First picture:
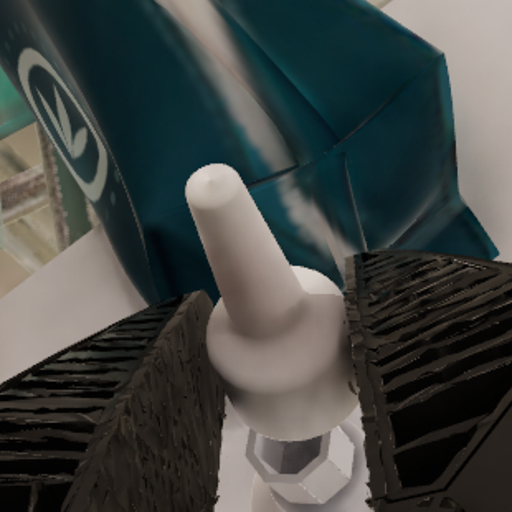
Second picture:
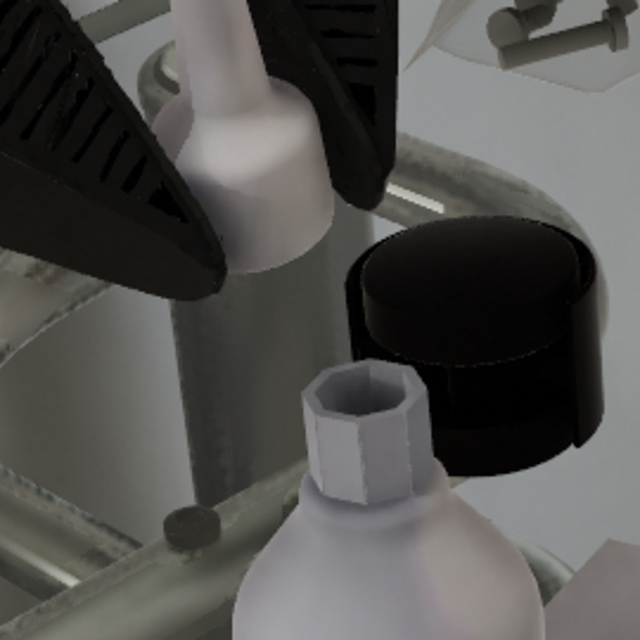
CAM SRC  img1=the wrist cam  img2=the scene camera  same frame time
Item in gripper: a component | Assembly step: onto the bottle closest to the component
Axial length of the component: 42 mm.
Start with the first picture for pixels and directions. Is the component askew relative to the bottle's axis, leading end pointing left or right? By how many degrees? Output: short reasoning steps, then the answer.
Leading end at (300, 379)
30 mm back along its center line: (240, 248)
If it were straight, that would be at (210, 283)
The difference has a component of 27.5 px right
At about 8.16 px/mm, that's 27.5 / 8.16 = 3.4 mm
Its back end leans asin(3.4 / 30) = 7° that way, so its leading end points left
=> left, 7 deg
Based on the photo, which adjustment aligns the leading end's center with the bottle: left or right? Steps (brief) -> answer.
Leading end at (300, 379), bottle at (288, 439)
Gap along the axis ≈ 24.8 mm
Pushed straight on, it lands at (356, 439)
Its miss has a component of 68.7 px right
Scale that way ≈ 6.18 px/mm
Offset = 68.7 / 6.18 = 11.1 mm
=> left
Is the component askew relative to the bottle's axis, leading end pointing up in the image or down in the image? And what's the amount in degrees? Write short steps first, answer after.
Leading end at (300, 379)
30 mm back along its center line: (240, 248)
If it were straight, that would be at (210, 283)
The difference has a component of 32.1 px up in the image
At about 7.73 px/mm, that's 32.1 / 7.73 = 4.2 mm
Its back end leans asin(4.2 / 30) = 8° that way, so its leading end points down in the image
=> down, 8 deg
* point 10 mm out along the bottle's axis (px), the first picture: (264, 417)
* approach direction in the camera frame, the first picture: [0.32, 0.48, 0.81]
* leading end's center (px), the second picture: (250, 224)
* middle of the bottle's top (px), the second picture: (363, 390)
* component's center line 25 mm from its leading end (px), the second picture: (215, 39)
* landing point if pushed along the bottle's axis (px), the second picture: (273, 413)
